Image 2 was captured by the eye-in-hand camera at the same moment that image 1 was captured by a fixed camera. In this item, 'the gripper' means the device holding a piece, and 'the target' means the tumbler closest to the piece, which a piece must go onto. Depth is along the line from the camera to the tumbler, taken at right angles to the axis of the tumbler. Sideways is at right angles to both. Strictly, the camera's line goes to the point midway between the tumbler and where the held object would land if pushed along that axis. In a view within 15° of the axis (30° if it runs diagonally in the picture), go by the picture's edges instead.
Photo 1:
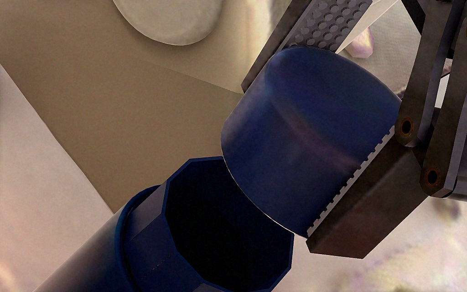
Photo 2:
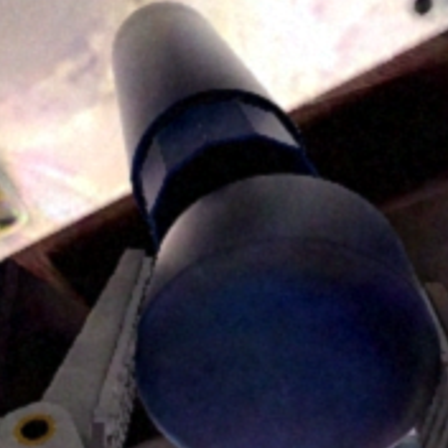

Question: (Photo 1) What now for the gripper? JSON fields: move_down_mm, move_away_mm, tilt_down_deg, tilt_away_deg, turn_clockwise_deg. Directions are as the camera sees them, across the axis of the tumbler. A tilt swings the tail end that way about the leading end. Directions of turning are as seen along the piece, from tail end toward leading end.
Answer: {"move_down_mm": -2.1, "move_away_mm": -2.9, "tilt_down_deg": 11, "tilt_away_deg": -11, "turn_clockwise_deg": 0}
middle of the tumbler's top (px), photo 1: (230, 224)
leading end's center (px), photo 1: (300, 175)
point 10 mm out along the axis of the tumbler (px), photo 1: (243, 213)
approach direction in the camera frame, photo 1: [-0.52, 0.46, 0.72]
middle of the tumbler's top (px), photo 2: (240, 218)
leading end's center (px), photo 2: (280, 289)
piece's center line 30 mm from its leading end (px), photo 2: (284, 367)
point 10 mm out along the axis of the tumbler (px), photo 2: (247, 234)
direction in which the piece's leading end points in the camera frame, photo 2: [0.03, -0.46, 0.89]
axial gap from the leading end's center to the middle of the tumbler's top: 43.1 mm
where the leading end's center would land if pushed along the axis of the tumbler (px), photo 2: (241, 208)
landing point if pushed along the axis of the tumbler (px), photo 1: (237, 225)

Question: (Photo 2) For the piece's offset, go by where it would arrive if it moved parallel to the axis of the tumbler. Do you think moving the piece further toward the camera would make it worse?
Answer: Yes

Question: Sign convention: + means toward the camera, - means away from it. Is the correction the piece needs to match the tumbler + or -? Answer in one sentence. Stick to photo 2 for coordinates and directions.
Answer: The correction is -.
